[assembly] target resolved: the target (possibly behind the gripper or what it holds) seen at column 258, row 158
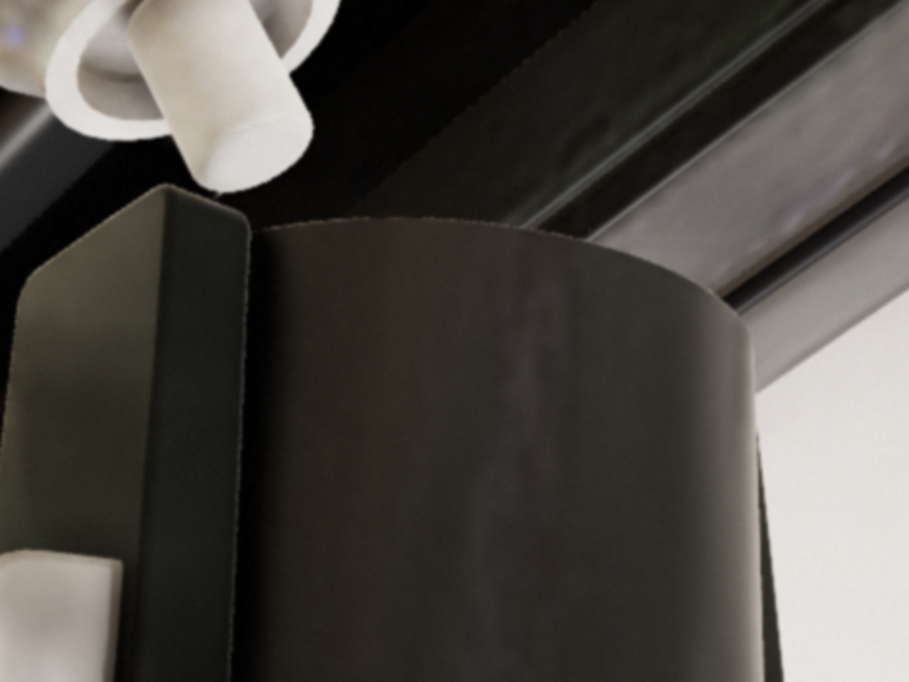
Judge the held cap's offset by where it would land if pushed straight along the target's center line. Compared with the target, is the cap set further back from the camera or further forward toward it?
Further forward
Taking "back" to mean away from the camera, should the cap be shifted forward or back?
back
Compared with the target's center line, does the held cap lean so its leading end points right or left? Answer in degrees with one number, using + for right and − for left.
30
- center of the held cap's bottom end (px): [441, 348]
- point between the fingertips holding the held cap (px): [414, 320]
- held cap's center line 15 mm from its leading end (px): [428, 525]
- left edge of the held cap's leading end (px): [151, 348]
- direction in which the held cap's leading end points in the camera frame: [0.08, -0.88, 0.48]
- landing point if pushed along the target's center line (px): [318, 122]
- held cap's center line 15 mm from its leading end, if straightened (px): [526, 506]
